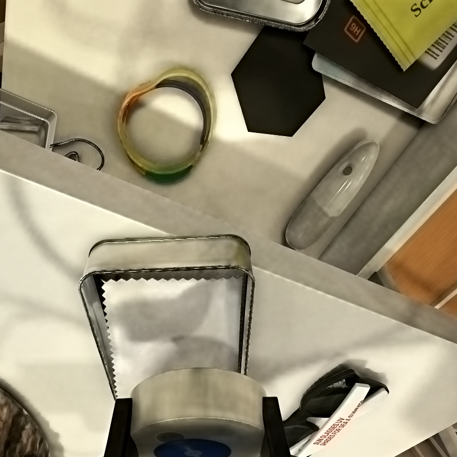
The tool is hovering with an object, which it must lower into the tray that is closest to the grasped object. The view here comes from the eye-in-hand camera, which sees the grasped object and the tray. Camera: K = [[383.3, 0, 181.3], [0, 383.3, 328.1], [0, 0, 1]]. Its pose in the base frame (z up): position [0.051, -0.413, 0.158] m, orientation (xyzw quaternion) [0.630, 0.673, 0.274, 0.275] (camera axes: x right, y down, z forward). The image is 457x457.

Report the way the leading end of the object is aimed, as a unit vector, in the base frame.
[-0.11, -0.03, -0.99]
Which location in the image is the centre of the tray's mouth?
(176,376)
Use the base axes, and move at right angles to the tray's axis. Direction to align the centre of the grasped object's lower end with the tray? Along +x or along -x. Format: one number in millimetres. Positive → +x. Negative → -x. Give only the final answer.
40.5
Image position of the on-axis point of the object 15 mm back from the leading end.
(198,437)
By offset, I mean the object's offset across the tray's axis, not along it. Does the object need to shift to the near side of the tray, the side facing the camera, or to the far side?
far
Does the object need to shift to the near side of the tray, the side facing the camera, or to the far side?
far
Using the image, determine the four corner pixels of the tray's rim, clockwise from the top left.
(76,274), (254,268), (238,440), (129,441)
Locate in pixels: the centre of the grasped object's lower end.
(197,402)
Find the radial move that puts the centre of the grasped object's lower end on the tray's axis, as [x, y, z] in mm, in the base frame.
[40.5, -8.5, 0.0]
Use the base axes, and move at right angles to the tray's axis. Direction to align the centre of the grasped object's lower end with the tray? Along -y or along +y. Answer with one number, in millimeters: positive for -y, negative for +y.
8.5
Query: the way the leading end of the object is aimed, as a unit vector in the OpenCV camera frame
[0.00, -0.79, 0.62]
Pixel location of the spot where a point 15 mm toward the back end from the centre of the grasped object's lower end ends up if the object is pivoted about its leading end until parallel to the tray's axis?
(197,435)
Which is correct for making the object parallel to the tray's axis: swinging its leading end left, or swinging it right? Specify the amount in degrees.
1 deg right
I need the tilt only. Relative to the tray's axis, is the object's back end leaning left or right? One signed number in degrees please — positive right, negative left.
1
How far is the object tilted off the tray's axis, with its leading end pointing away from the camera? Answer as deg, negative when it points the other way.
-6
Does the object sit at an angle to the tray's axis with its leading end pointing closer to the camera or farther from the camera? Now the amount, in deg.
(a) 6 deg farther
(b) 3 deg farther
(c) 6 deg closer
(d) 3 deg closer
c
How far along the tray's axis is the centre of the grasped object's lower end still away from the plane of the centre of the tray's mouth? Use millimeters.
43.3 mm
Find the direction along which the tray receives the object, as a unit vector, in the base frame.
[0.00, 0.00, -1.00]
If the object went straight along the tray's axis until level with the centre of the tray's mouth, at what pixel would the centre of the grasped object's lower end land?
(197,327)
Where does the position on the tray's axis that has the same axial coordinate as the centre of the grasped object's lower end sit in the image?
(173,448)
